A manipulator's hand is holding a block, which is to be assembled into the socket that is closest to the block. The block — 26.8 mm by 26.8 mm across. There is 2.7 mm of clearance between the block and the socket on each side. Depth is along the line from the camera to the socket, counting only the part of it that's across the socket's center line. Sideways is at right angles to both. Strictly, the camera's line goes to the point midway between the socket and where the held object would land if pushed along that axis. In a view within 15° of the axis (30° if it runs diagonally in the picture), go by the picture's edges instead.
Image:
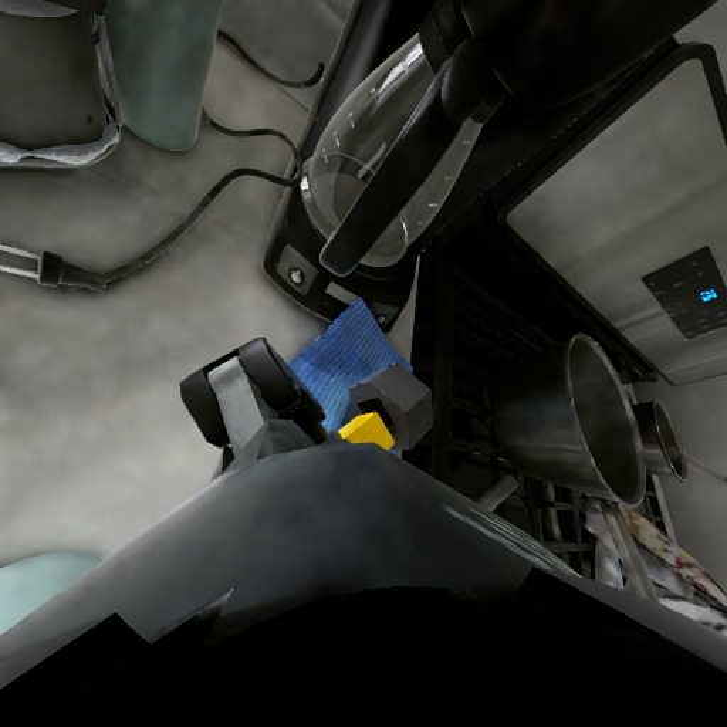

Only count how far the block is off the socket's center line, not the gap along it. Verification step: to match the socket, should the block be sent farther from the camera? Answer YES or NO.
YES
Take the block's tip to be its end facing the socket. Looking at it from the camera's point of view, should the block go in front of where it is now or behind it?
behind
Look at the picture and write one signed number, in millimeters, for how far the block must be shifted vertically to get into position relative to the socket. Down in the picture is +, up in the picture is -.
-6 mm
